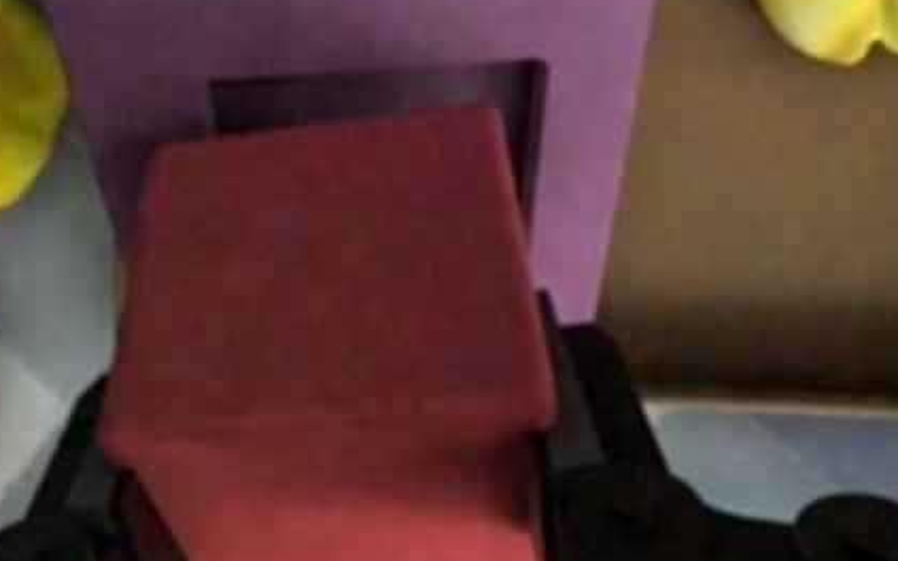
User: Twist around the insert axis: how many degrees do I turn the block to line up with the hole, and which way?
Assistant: 5.2°, clockwise
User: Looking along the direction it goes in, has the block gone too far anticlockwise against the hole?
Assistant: Yes
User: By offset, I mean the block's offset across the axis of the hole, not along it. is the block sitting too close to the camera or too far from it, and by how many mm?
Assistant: too far from the camera, 2.2 mm
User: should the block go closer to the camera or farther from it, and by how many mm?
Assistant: closer to the camera, 2.2 mm
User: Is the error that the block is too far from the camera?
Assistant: Yes
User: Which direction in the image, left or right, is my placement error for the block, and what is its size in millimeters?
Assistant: Left, 5.4 mm
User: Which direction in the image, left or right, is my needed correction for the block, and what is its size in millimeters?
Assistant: Right, 5.4 mm
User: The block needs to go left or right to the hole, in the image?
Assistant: Right
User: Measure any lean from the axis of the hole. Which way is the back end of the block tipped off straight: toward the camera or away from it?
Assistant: The back end is tipped away from the camera.
